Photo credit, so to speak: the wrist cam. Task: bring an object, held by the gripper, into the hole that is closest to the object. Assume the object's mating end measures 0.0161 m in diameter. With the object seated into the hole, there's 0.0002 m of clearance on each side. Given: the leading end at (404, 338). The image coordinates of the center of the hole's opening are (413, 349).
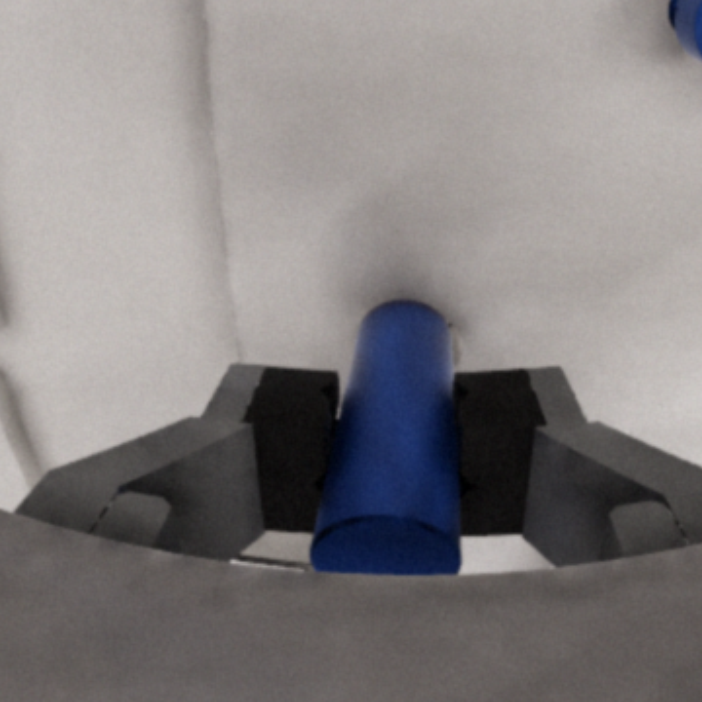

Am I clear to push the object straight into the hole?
Not yet. Swing the object's tail end 5 degrees away from the viewer, pivoting on its leading end. Move the object 1.7 mm to the right and 3.4 mm away from the viewer. Then guide it straight in.
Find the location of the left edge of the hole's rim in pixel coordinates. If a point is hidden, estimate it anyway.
(365, 346)
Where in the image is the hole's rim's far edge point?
(411, 384)
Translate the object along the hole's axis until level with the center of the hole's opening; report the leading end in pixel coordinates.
(404, 333)
